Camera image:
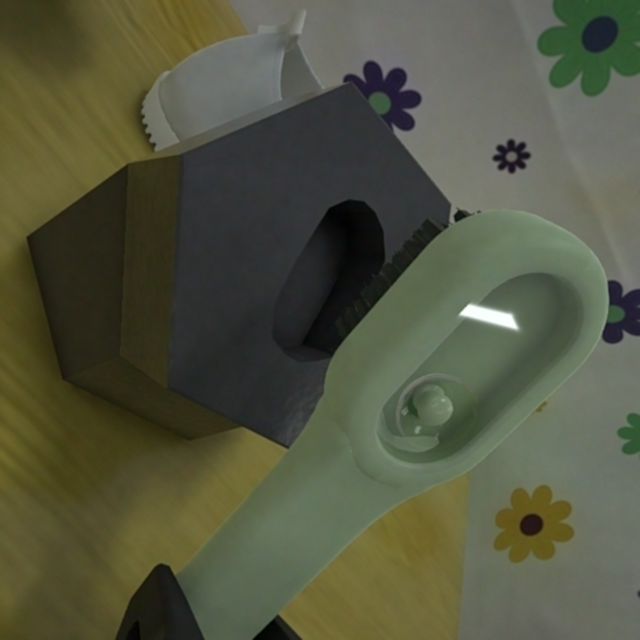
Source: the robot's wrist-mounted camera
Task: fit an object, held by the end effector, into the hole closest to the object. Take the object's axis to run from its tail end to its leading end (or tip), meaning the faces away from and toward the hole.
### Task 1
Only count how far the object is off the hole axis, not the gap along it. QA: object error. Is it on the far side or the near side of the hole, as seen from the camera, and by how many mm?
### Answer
Near side, 3.0 mm

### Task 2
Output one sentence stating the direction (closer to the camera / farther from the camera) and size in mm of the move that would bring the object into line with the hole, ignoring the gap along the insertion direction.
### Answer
Move it 3.0 mm farther from the camera.

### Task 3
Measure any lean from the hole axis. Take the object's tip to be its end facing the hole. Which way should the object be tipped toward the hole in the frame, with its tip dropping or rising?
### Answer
dropping

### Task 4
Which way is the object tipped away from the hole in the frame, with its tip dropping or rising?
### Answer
rising

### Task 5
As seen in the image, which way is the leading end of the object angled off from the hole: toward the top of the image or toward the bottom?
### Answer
top

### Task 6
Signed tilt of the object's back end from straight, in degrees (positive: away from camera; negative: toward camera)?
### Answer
-24.4°

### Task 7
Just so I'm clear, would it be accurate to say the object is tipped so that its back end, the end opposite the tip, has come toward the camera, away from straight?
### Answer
Yes
